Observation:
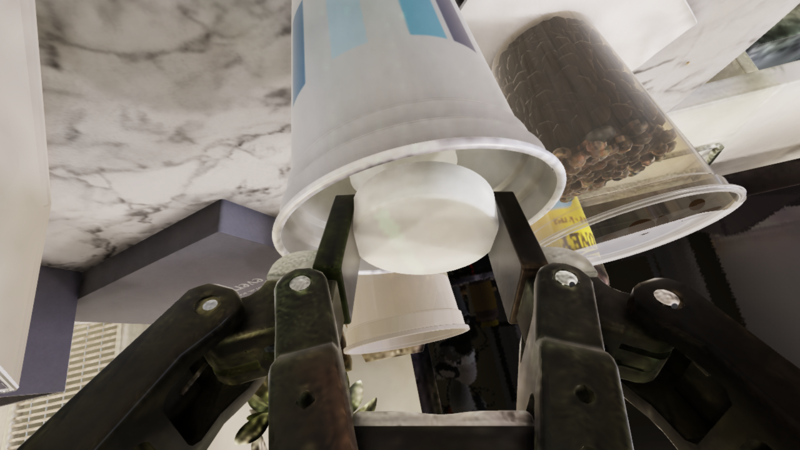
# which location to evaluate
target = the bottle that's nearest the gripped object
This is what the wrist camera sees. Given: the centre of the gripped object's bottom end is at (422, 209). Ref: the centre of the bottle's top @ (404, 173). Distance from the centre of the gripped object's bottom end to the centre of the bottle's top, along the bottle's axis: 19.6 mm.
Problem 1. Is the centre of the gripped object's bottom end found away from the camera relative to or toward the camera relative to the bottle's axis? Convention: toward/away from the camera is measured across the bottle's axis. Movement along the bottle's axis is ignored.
Toward
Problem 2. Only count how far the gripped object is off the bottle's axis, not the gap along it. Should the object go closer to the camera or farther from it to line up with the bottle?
Farther
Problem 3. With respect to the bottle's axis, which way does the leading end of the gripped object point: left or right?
Right
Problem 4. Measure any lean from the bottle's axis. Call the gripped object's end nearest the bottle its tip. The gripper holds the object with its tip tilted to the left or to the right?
The tip is tilted to the right.
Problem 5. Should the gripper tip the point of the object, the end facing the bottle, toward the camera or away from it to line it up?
Toward the camera
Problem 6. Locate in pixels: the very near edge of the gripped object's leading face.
(415, 160)
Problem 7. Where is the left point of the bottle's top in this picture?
(351, 185)
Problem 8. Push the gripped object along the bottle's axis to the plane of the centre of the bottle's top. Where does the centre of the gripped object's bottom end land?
(411, 159)
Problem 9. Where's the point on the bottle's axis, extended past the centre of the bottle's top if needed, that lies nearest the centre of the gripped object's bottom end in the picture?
(414, 220)
